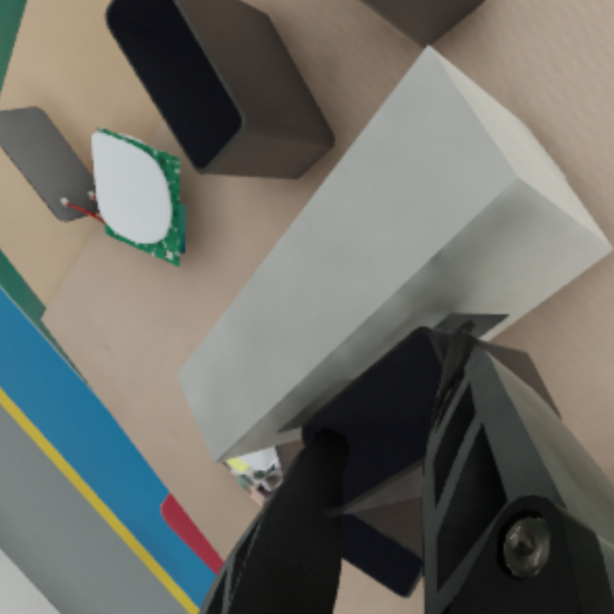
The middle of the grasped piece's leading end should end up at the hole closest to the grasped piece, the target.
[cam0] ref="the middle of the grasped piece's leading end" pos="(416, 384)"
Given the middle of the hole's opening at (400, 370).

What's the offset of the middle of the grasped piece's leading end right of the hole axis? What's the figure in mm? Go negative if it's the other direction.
2.3

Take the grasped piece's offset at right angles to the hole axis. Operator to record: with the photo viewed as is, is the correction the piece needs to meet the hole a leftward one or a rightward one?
Leftward

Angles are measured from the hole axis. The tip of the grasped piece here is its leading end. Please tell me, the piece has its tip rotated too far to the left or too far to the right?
Too far to the right.

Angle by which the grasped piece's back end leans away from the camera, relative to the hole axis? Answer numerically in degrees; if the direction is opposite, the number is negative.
-9

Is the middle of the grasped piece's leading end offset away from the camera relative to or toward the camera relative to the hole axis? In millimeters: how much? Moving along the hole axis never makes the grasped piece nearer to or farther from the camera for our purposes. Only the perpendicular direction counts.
Can't tell exactly from this view: probably between 9.0 mm toward and 2.0 mm away. A closer look or another angle would help.

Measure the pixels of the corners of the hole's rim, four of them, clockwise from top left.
(274, 434), (414, 311), (511, 314), (392, 403)

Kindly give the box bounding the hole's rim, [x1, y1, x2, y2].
[274, 311, 511, 434]

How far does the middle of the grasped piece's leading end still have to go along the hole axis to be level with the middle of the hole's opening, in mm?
6.0 mm

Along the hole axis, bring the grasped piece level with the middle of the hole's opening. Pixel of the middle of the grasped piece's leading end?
(406, 367)

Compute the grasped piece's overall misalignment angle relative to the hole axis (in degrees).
11°
